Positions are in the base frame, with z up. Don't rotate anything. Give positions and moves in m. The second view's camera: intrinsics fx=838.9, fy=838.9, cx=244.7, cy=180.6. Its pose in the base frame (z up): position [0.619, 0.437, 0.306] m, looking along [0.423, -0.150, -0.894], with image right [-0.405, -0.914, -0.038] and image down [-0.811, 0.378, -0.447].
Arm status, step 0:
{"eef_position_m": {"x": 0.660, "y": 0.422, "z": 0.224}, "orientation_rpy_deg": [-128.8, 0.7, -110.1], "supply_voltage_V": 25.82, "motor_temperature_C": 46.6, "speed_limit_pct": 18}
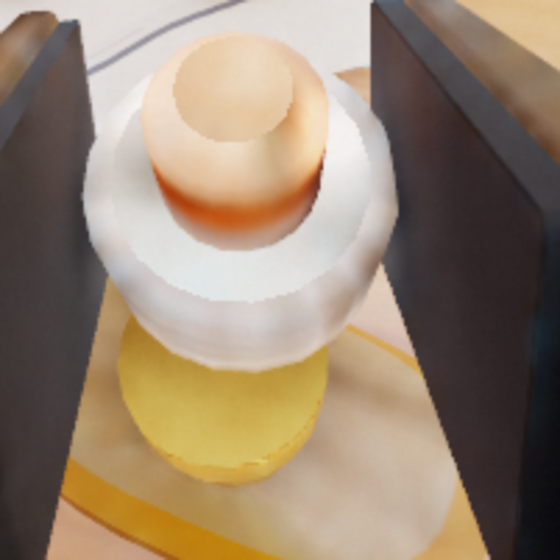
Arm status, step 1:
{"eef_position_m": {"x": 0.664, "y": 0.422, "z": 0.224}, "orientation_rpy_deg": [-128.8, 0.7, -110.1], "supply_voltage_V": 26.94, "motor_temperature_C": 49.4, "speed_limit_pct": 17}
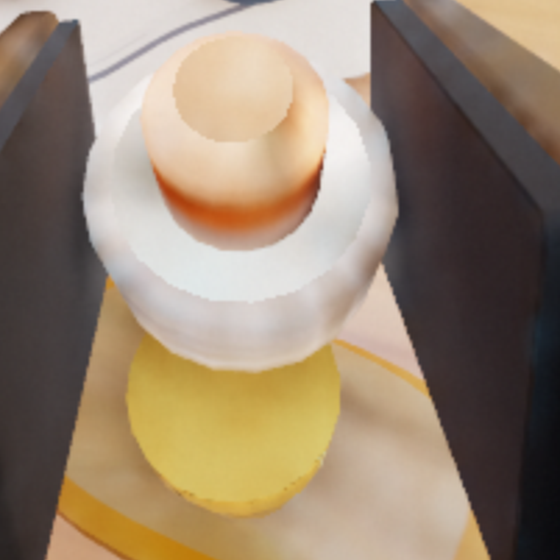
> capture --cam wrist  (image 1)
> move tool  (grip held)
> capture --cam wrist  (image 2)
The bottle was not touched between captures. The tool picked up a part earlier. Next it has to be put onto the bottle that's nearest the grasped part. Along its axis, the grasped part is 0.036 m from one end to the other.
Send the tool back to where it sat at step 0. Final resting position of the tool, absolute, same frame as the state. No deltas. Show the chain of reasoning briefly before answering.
Now at {"x": 0.664, "y": 0.422, "z": 0.224}
Move by {"x": -0.004, "y": 0.000, "z": 0.000}
x: 0.664 - 0.004 = 0.660
y: 0.422 + 0.000 = 0.422
z: 0.224 + 0.000 = 0.224
Final answer: {"x": 0.660, "y": 0.422, "z": 0.224}
